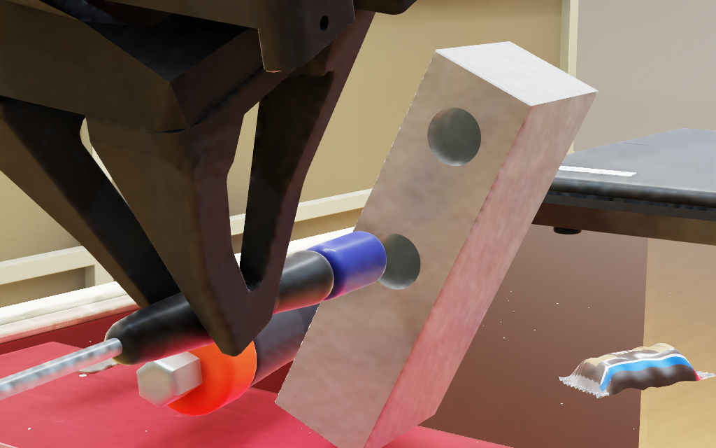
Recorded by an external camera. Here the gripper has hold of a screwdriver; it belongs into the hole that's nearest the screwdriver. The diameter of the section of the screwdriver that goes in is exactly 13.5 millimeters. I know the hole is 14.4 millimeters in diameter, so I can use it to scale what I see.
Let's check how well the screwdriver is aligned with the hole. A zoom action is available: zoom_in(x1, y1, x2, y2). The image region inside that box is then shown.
zoom_in(250, 150, 450, 350)
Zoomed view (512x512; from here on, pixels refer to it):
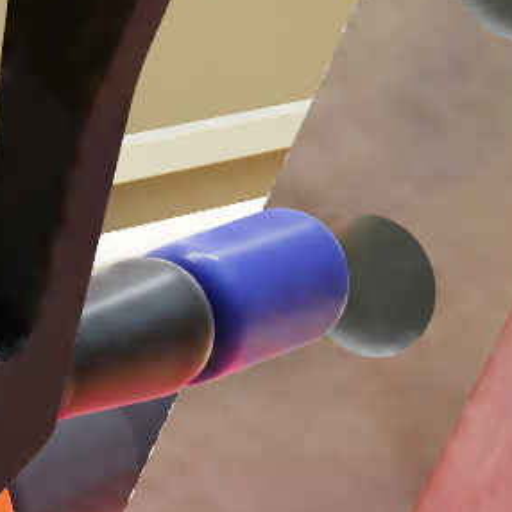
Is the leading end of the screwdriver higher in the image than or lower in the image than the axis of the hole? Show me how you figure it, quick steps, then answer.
Leading end at (294, 274), hole at (370, 286)
Gap along the axis ≈ 12.6 mm
Pushed straight in, it lands at (352, 252)
Its miss has a component of 37.5 px up in the image
Scale that way ≈ 10.07 px/mm
Offset = 37.5 / 10.07 = 3.7 mm
Final answer: Higher
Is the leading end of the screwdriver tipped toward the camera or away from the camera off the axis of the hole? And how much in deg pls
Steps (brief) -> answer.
If it were straight, the screwdriver would be seen about 29° from end-on
It's seen about 30° from end-on
Its rear end leans 30 - 29 = 1° away from the camera, so its leading end points toward the camera
Final answer: Toward, 1 degree
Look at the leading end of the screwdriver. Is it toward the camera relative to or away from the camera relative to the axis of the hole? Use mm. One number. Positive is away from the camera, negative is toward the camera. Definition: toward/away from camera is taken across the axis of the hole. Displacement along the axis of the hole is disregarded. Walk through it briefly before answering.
Leading end at (294, 274), hole at (370, 286)
Gap along the axis ≈ 12.6 mm
Pushed straight in, it lands at (352, 252)
Its miss has a component of 4.7 px away from the camera
Scale that way ≈ 8.86 px/mm
Offset = 4.7 / 8.86 = 0.5 mm
Final answer: +0.5
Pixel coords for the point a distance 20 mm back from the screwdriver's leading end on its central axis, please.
(191, 311)
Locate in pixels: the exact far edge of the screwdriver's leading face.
(239, 295)
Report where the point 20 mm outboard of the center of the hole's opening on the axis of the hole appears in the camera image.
(276, 322)
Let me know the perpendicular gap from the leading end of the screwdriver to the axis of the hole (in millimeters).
3.8 mm
